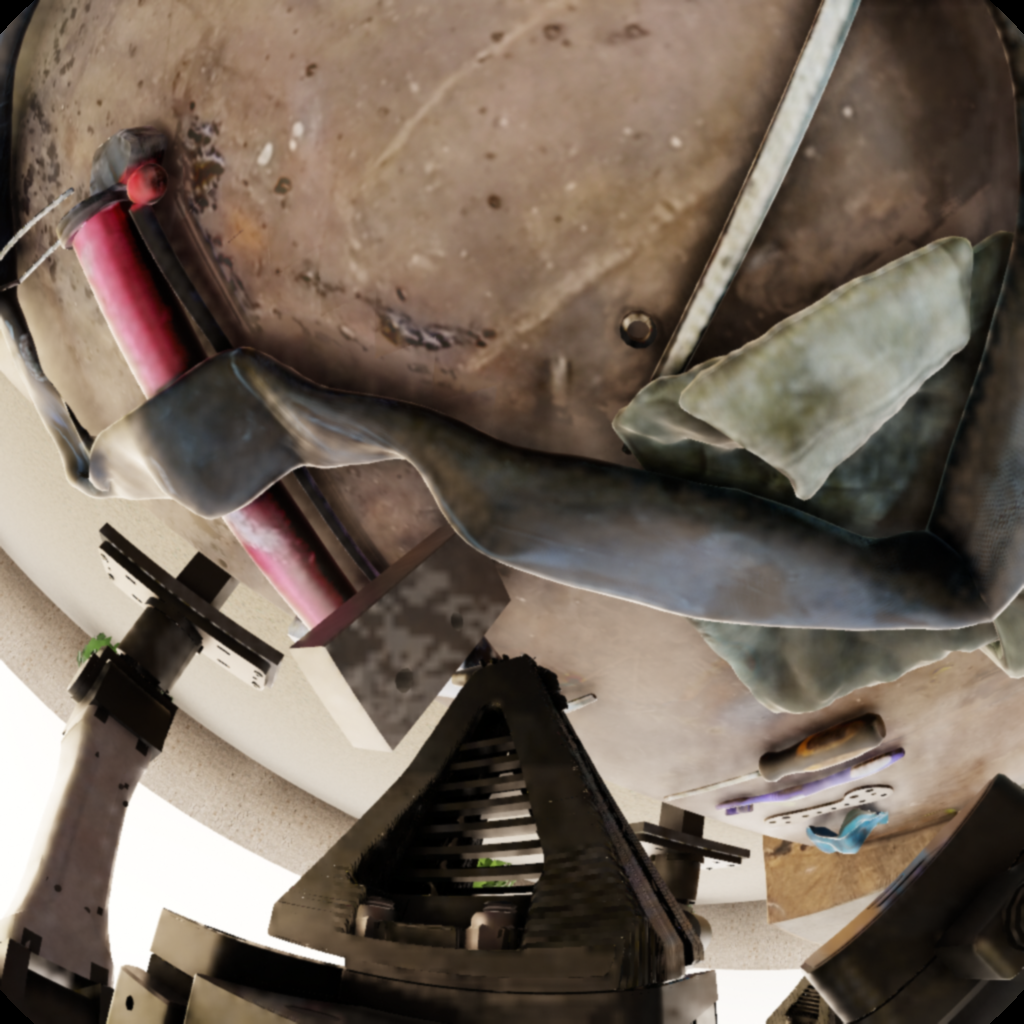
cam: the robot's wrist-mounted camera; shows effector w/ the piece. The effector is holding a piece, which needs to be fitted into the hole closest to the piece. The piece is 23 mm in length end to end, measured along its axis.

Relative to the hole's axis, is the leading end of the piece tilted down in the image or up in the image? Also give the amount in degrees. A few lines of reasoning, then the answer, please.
Leading end at (455, 678)
10 mm back along its center line: (485, 676)
If it were straight, that would be at (485, 677)
The difference has a component of 0.9 px up in the image
At about 3.84 px/mm, that's 0.9 / 3.84 = 0.2 mm
Its rear end leans asin(0.2 / 10) = 1° that way, so its leading end points down in the image
Final answer: down, 1°

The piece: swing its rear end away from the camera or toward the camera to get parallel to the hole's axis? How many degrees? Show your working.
Leading end at (455, 678)
10 mm back along its center line: (485, 676)
If it were straight, that would be at (485, 677)
The difference has a component of 0.0 px away from the camera
At about 2.32 px/mm, that's 0.0 / 2.32 = 0.0 mm
Its rear end leans asin(0.0 / 10) = 0° that way
Final answer: 0°

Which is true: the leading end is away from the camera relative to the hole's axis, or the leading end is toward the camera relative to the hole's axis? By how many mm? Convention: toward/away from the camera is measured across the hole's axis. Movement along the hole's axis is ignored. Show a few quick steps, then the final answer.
Leading end at (455, 678), hole at (404, 680)
Gap along the axis ≈ 22.9 mm
Pushed straight in, it lands at (396, 680)
Its miss has a component of 8.4 px toward the camera
Scale that way ≈ 2.39 px/mm
Offset = 8.4 / 2.39 = 3.5 mm
Final answer: toward, 3.5 mm

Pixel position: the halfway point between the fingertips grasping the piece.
(510, 669)

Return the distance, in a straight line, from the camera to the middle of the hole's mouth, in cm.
15.0 cm

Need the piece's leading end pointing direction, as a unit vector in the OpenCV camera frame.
[-0.83, 0.26, 0.49]
